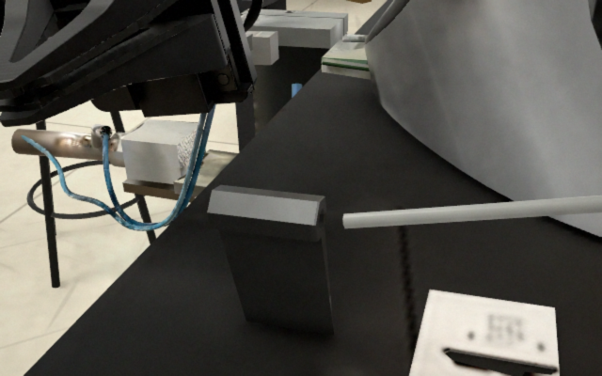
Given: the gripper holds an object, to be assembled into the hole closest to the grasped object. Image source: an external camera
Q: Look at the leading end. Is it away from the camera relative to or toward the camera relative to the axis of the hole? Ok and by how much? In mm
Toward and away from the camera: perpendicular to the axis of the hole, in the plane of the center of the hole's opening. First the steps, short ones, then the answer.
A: Leading end at (345, 221), hole at (321, 218)
Gap along the axis ≈ 7.1 mm
Pushed straight in, it lands at (321, 218)
Its miss has a component of 0.2 px toward the camera
Scale that way ≈ 0.73 px/mm
Offset = 0.2 / 0.73 = 0.3 mm
Answer: Toward, 0.3 mm
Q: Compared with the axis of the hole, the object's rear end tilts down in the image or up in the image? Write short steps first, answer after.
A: Leading end at (345, 221)
50 mm back along its center line: (528, 208)
If it were straight, that would be at (527, 242)
The difference has a component of 32.8 px up in the image
At about 3.79 px/mm, that's 32.8 / 3.79 = 8.7 mm
Its rear end leans asin(8.7 / 50) = 10° that way, so its leading end points down in the image
Answer: Up
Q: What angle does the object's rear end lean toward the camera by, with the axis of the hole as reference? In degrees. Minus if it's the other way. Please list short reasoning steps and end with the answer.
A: If it were straight, the object would be seen about 80° from end-on
It's seen about 71° from end-on
Its rear end leans 80 - 71 = 9° toward the camera, so its leading end points away from the camera
Answer: 9
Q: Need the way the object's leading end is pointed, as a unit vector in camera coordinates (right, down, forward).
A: [-0.92, 0.08, 0.39]
